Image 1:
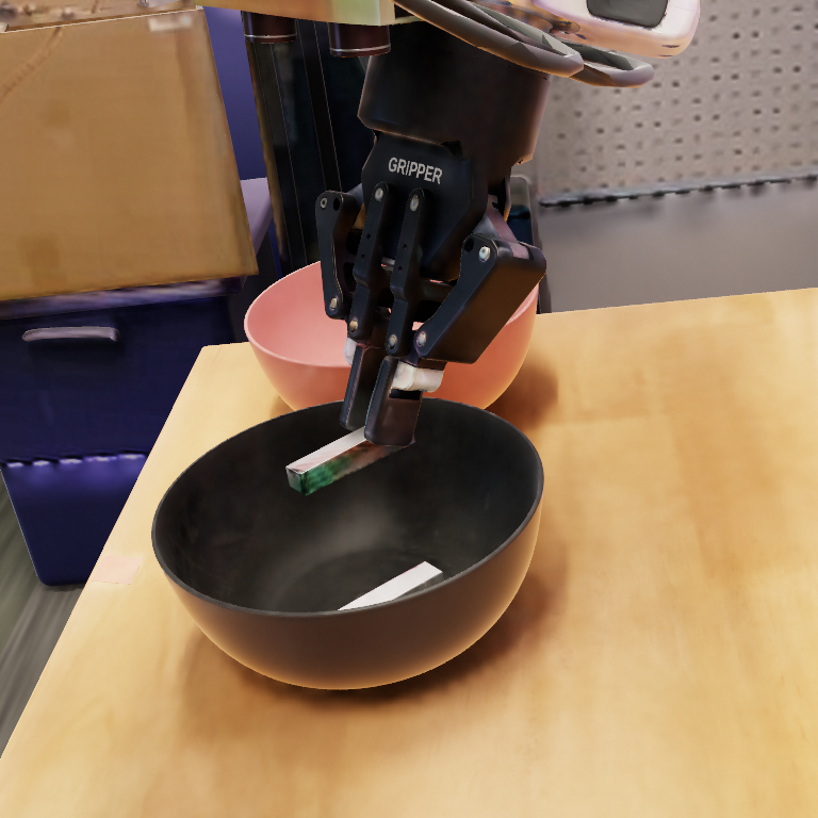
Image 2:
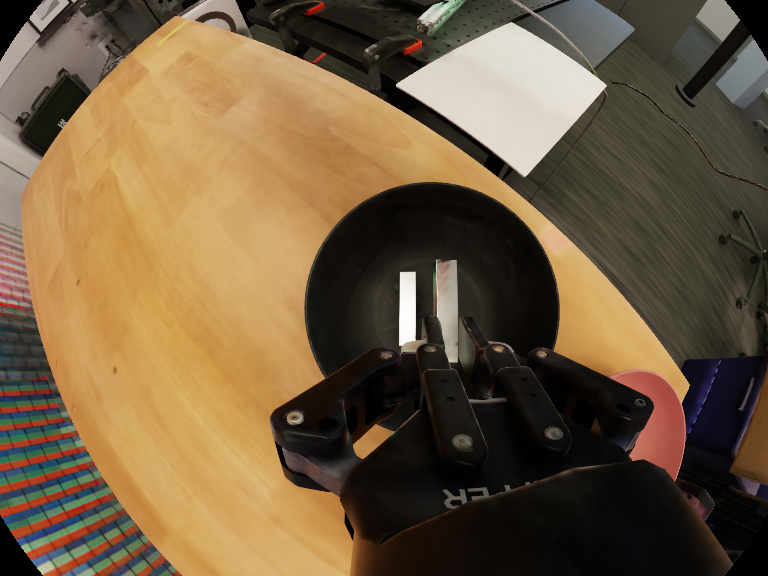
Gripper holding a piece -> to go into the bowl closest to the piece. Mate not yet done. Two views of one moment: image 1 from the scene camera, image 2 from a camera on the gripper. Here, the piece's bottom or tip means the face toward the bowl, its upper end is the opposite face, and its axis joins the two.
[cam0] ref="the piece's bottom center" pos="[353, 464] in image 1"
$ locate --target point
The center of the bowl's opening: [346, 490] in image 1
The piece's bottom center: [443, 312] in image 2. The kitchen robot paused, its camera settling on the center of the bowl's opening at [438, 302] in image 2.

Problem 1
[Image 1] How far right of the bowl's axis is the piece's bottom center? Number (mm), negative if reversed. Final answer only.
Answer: 5.2

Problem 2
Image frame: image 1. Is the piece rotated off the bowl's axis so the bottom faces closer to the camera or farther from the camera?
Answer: Closer

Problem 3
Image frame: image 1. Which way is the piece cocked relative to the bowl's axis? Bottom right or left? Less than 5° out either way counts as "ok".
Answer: ok

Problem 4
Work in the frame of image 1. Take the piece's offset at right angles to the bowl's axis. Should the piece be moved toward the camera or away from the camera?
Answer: toward the camera

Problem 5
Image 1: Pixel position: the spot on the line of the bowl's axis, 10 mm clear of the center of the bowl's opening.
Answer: [343, 471]

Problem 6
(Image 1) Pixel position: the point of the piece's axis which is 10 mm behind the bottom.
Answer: [349, 444]

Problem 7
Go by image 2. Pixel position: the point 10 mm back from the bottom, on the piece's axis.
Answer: [447, 310]

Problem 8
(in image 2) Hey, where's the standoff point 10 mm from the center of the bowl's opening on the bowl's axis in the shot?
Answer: [440, 300]

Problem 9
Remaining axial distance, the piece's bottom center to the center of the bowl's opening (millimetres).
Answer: 9.5 mm

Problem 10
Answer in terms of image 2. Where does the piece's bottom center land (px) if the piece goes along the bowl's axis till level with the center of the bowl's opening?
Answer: [441, 313]

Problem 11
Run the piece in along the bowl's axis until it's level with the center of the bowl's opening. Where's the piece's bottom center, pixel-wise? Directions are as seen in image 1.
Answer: [357, 482]

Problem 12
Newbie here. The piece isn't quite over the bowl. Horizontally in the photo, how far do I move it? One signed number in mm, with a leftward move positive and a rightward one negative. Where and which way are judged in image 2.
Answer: +1.7 mm

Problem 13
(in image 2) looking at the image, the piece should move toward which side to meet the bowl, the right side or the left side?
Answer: the left side

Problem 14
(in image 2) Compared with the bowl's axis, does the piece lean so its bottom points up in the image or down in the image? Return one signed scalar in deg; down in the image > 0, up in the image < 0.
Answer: -1
